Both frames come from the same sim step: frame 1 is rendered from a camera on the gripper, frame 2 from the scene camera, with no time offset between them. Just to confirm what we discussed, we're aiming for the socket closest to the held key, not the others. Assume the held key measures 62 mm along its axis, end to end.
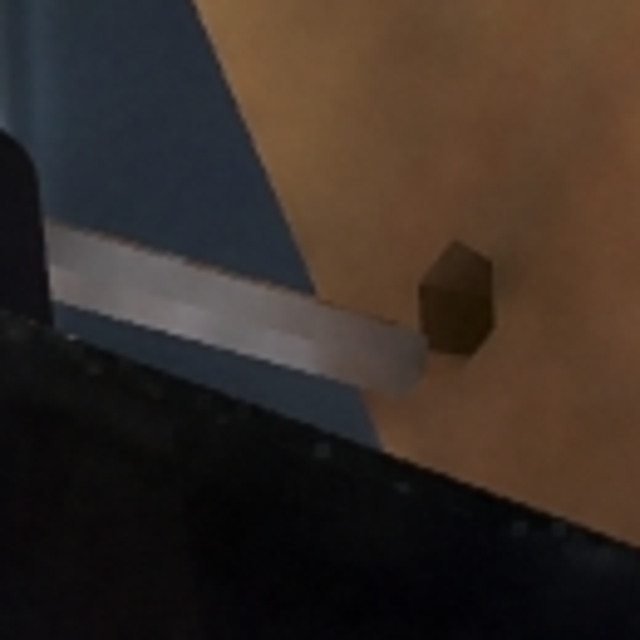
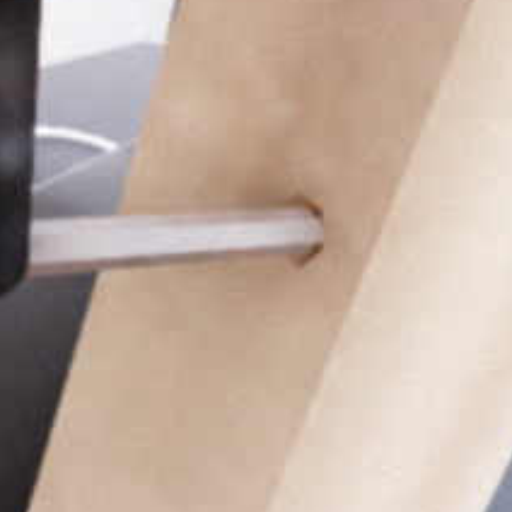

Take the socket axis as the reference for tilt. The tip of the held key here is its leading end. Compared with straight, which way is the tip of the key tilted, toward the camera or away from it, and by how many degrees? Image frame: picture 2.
Toward the camera, 6°
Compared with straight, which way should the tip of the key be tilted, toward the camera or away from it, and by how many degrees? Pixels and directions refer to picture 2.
Away from the camera, 6°
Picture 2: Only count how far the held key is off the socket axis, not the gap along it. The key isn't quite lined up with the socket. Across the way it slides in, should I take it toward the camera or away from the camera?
away
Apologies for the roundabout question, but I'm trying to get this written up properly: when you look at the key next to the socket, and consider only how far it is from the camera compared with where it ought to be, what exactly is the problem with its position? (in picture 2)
It's too close to the camera
